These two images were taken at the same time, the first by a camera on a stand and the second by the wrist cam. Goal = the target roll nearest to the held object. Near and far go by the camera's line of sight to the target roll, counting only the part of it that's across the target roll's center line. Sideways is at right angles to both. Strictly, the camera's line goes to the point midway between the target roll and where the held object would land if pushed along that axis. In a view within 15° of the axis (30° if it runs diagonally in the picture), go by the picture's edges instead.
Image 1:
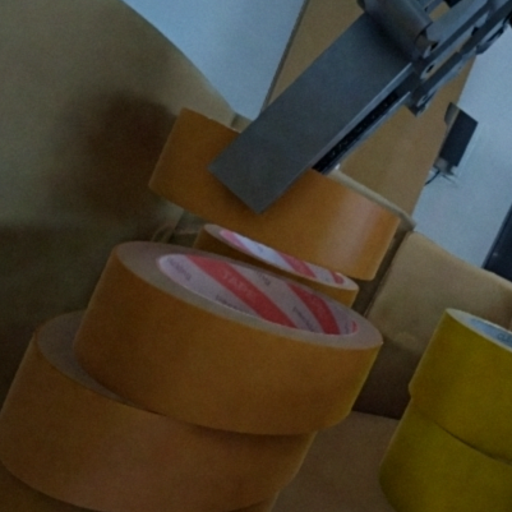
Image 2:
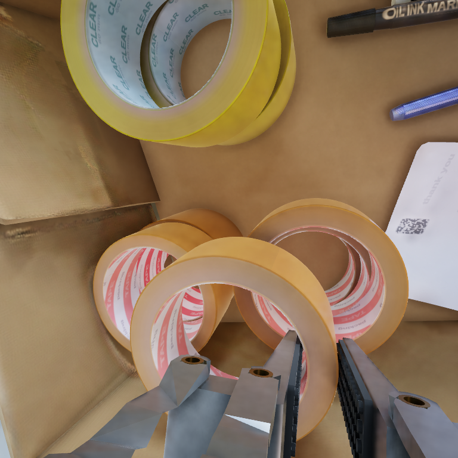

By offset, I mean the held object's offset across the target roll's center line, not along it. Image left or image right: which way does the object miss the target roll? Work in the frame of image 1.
Image left
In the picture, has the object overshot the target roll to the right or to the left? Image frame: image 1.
It has overshot to the left.
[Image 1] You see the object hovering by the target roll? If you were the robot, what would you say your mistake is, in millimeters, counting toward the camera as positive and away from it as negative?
-42 mm
